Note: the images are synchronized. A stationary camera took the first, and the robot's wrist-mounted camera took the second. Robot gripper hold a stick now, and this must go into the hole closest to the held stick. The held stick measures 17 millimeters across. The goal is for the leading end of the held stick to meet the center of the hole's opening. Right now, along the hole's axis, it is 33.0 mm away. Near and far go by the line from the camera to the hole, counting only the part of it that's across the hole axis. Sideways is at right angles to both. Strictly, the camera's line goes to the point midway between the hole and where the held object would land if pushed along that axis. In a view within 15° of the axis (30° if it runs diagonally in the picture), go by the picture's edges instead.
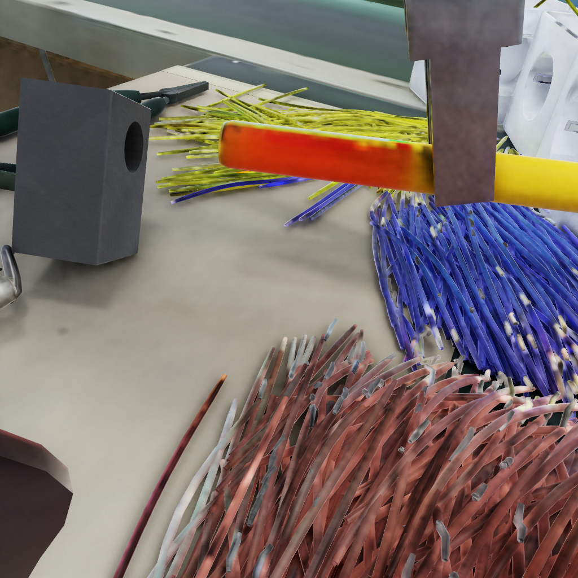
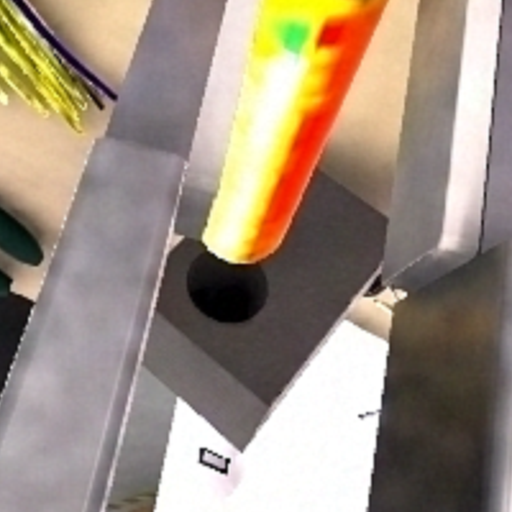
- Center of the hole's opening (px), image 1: [134, 147]
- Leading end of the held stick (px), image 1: [223, 143]
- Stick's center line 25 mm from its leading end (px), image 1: [290, 151]
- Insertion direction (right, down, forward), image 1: [-0.99, -0.16, 0.06]
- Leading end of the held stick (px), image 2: [237, 227]
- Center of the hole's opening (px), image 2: [227, 284]
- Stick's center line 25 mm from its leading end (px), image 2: [263, 153]
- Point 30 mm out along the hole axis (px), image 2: [252, 215]
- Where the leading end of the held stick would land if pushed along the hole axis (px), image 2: [211, 302]
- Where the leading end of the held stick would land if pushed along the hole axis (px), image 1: [135, 130]

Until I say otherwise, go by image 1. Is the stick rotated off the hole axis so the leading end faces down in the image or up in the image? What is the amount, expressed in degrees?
Down, 1°

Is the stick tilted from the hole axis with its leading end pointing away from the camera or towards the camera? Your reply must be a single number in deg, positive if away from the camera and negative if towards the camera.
0

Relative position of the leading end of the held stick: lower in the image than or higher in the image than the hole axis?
Higher

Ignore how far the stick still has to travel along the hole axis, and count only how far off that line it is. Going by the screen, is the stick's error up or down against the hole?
The error is up on the screen.
